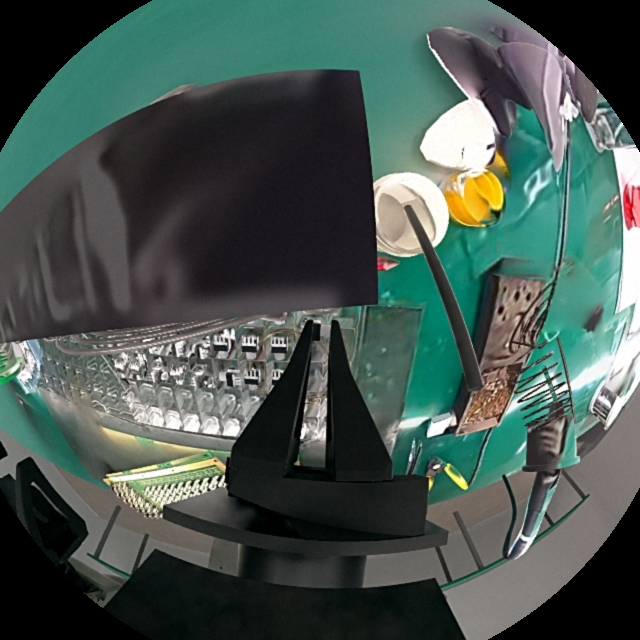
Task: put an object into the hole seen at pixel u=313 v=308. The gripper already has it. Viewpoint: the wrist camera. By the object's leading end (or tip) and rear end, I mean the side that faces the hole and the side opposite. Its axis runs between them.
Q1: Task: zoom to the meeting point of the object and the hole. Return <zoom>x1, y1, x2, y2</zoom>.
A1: <zoom>260, 260, 380, 380</zoom>
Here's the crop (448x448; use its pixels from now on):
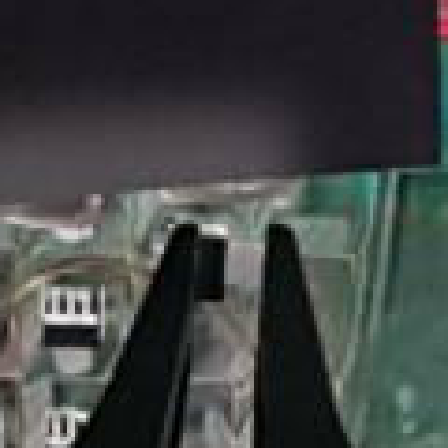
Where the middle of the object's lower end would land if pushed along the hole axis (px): [207, 229]
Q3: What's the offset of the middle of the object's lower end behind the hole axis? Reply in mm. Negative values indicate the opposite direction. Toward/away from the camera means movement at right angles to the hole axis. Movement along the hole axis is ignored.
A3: 9
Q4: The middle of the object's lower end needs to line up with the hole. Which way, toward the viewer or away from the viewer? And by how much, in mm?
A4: 9 mm toward
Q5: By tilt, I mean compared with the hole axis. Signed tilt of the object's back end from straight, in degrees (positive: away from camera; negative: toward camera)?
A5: -9°
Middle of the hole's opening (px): [200, 180]
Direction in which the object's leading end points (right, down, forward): [0.02, -0.17, 0.98]
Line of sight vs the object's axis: 12°
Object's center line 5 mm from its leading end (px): [210, 262]
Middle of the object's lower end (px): [211, 255]
